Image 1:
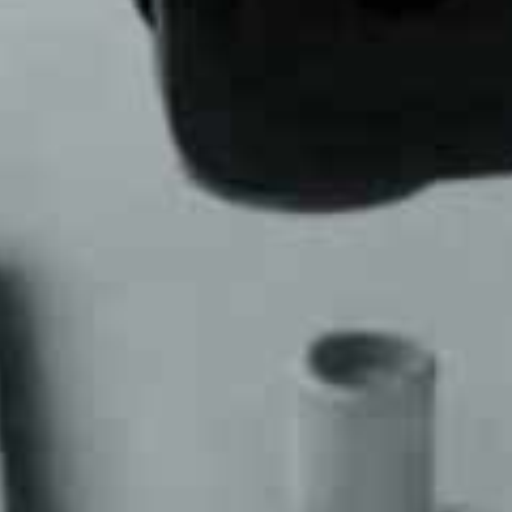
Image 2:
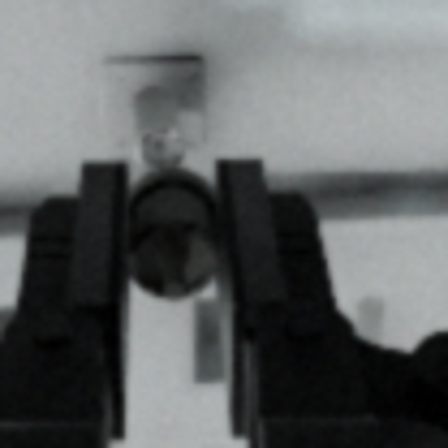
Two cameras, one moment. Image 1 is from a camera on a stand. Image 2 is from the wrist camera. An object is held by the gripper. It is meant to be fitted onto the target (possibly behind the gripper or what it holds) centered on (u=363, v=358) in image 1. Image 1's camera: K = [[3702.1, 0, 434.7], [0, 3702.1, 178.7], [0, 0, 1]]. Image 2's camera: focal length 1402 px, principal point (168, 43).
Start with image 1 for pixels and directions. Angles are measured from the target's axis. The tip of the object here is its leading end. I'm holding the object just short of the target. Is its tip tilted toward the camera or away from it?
Toward the camera.
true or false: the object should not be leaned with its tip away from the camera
false
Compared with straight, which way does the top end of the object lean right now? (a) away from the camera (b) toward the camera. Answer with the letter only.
a
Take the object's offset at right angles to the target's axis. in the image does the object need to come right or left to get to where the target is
right
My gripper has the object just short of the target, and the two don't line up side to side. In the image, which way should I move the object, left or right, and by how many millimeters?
Right, 2.9 mm
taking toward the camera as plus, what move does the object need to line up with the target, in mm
-1.2 mm
